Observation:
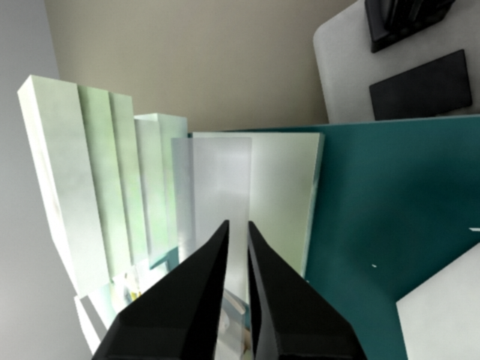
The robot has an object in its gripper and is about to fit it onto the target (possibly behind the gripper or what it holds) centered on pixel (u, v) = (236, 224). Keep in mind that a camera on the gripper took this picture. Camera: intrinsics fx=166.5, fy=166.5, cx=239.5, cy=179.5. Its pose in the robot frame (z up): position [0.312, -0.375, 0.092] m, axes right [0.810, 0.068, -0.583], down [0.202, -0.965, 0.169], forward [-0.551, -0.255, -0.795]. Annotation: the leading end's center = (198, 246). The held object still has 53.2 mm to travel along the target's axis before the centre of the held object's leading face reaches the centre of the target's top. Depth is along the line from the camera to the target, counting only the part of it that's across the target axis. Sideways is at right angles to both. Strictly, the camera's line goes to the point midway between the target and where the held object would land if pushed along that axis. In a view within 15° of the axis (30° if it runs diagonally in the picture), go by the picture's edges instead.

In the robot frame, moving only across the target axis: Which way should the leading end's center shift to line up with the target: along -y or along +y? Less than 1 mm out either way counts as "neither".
+y
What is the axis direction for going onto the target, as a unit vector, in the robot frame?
[0.00, 0.00, -1.00]
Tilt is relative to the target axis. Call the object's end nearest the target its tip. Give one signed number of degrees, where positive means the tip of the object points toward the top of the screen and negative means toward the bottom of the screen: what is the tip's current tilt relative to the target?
-13.0
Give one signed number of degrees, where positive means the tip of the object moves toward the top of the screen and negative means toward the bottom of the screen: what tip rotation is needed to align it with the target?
13.0
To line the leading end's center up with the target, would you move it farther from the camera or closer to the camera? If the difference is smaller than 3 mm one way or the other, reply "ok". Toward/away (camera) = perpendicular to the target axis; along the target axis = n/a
Closer
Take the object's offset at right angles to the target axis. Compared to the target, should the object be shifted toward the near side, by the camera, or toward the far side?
Toward the near side, 14 mm.
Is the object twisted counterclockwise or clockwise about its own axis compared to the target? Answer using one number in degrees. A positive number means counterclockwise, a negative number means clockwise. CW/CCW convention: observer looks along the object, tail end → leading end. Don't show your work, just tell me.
+0.7
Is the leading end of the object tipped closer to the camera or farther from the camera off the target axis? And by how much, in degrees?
15.2 degrees closer
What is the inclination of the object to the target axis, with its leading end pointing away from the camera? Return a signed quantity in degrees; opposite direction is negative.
-15.2
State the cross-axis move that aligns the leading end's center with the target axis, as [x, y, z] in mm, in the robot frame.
[11.2, 9.1, 0.0]
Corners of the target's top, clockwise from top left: (190, 131), (322, 131), (292, 338), (194, 269)
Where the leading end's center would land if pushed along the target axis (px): (229, 227)
